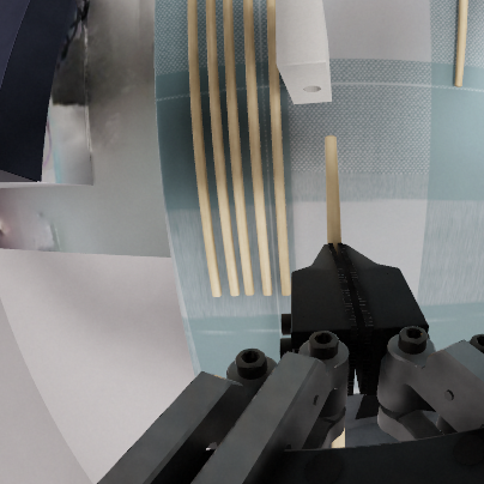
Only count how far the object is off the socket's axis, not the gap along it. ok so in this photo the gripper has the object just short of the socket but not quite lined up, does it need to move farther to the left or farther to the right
farther to the left
